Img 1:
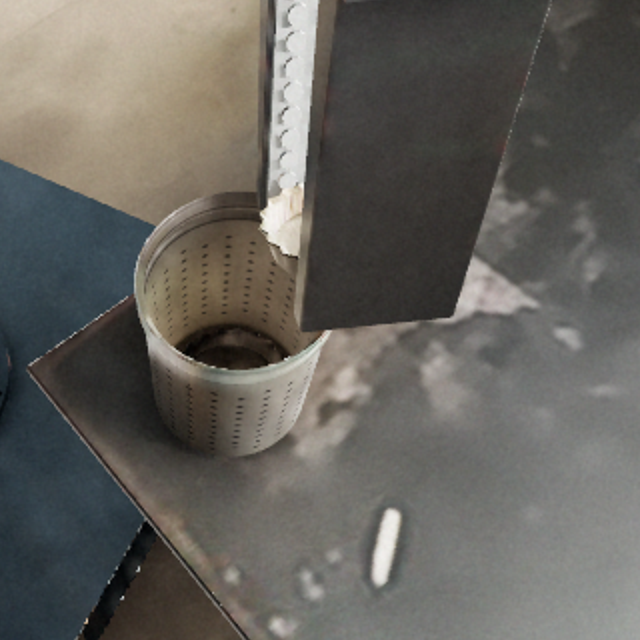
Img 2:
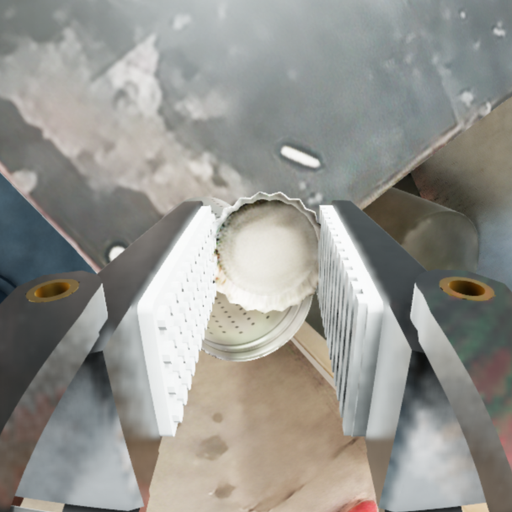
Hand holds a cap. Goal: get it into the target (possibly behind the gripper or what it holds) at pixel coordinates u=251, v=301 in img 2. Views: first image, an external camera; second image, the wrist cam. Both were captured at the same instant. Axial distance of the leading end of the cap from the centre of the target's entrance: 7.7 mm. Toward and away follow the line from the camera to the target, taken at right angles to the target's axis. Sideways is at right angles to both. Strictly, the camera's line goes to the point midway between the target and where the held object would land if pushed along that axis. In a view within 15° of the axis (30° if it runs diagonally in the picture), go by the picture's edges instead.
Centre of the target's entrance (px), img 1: (237, 277)
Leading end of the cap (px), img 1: (346, 248)
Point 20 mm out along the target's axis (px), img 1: (243, 214)
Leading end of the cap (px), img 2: (267, 247)
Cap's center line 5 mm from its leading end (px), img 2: (266, 254)
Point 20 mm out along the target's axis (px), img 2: (283, 337)
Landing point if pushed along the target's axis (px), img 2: (255, 237)
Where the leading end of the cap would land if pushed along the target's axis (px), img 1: (339, 271)

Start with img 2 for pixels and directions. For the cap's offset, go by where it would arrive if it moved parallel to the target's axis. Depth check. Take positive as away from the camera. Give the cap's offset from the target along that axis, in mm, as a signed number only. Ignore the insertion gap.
-13

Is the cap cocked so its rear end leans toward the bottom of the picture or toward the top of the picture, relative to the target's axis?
Down

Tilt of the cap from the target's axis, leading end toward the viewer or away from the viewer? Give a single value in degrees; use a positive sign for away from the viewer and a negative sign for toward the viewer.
17

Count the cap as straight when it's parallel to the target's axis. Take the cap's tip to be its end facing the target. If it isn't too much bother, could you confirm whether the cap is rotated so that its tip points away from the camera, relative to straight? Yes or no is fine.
Yes

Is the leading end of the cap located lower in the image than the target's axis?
No

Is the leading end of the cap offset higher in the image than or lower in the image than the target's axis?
Higher

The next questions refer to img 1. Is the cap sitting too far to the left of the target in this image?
No
